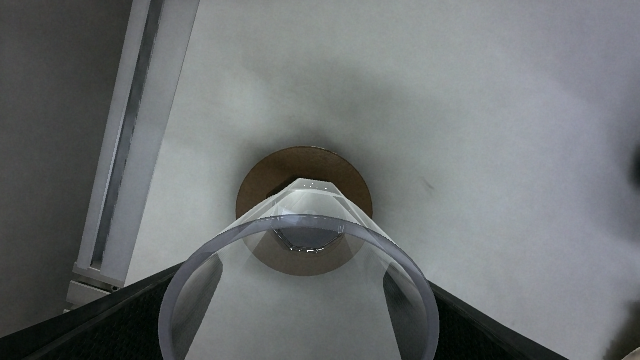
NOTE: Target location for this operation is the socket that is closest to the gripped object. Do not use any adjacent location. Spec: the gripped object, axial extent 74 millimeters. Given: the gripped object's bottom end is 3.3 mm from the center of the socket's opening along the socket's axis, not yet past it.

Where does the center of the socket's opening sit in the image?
(304, 215)
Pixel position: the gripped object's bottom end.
(309, 217)
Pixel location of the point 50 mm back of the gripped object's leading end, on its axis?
(306, 274)
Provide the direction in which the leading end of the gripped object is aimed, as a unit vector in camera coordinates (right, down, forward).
[-0.02, -0.22, 0.98]
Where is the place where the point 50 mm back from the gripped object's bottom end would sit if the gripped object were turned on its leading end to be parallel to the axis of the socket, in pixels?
(305, 270)
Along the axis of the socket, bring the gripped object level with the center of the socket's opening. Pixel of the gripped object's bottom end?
(310, 215)
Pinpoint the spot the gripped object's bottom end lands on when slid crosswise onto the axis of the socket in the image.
(304, 217)
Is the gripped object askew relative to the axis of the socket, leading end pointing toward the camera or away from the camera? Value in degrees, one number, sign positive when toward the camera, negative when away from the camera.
+2
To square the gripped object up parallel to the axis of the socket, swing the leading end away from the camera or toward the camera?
away
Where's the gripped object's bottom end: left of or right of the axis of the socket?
right
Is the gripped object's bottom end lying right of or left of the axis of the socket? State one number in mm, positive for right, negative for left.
+3.3
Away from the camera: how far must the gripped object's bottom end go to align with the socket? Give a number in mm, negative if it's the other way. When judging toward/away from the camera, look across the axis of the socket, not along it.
+0.8
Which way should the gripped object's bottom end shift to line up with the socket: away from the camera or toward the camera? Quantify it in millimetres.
away, 0.8 mm
